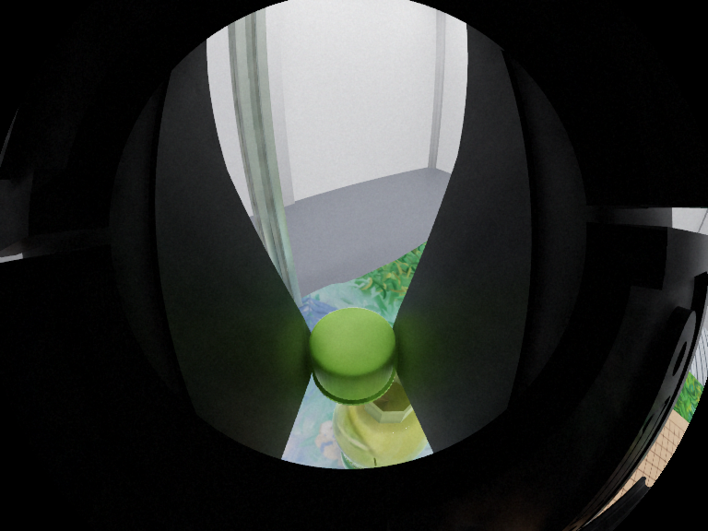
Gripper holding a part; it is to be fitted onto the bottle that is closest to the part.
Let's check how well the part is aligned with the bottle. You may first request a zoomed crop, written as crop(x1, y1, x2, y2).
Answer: crop(220, 270, 430, 480)
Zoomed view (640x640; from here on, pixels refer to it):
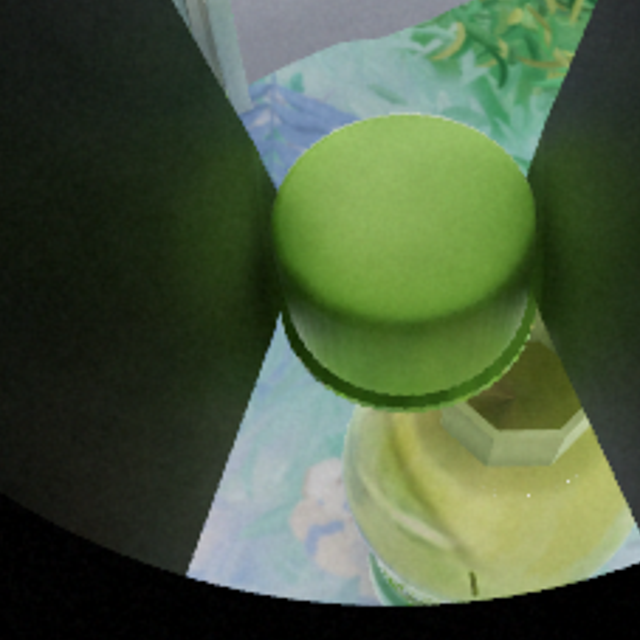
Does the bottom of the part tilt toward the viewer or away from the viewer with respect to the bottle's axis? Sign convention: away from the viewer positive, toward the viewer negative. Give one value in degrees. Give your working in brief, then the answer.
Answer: Bottom at (408, 295)
10 mm back along its center line: (406, 254)
If it were straight, that would be at (407, 255)
The difference has a component of 1.5 px away from the viewer
At about 7.14 px/mm, that's 1.5 / 7.14 = 0.2 mm
Its upper end leans asin(0.2 / 10) = 1° that way, so its bottom points toward the viewer
Final answer: -1
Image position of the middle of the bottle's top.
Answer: (527, 364)
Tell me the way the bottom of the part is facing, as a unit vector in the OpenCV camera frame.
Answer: [0.03, 0.79, 0.61]
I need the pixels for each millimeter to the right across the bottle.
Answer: 6.5
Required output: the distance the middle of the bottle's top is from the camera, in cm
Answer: 12.4 cm
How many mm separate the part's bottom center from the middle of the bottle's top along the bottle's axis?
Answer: 22.7 mm
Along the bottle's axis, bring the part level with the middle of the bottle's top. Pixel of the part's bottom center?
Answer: (409, 364)
